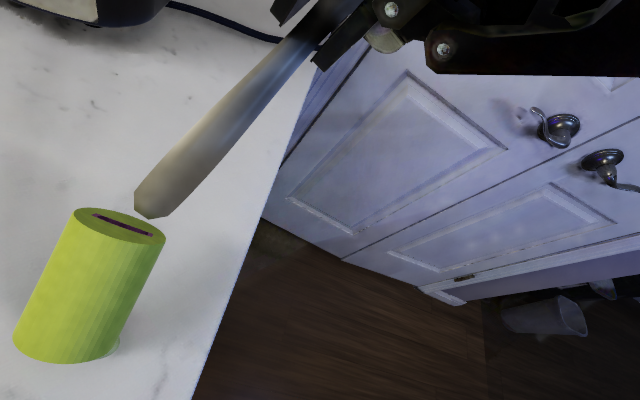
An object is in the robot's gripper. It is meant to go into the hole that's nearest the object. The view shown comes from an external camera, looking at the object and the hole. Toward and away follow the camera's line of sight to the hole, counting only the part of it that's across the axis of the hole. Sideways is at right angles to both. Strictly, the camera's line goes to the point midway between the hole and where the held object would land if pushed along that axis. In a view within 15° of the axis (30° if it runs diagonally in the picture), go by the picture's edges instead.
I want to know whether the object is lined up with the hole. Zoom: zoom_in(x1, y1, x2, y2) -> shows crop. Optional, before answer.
zoom_in(80, 60, 280, 260)
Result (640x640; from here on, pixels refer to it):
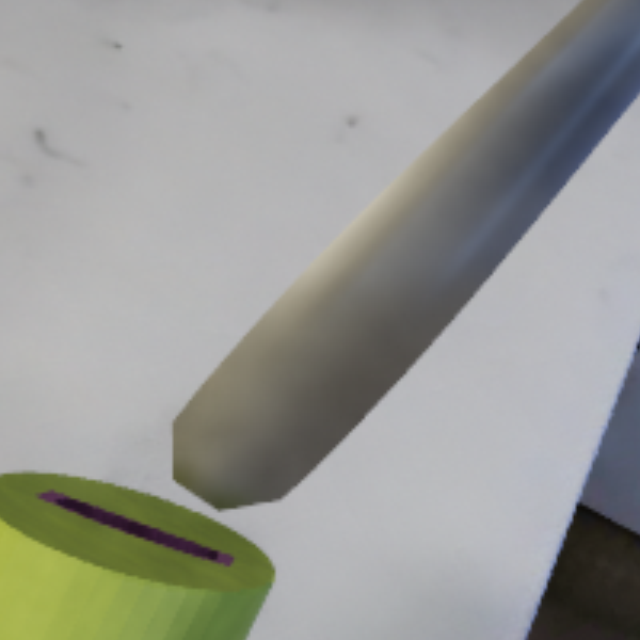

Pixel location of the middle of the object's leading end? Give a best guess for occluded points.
(197, 494)

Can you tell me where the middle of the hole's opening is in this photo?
(139, 529)

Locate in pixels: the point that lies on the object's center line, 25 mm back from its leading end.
(329, 351)

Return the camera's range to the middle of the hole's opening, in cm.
14.5 cm

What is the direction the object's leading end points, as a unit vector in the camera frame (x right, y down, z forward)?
[-0.67, 0.74, -0.02]

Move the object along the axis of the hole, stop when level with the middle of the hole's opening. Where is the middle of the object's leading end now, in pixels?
(174, 540)

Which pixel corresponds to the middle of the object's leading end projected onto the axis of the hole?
(162, 482)

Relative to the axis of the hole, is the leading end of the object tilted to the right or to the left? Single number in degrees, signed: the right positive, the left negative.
-15

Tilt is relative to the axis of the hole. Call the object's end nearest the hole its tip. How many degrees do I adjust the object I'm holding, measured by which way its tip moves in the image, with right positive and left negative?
15°

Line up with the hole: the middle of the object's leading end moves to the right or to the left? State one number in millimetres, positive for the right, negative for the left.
-4.1

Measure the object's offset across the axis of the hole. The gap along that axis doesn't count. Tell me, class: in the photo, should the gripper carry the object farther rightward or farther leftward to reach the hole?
It should carry it farther leftward.
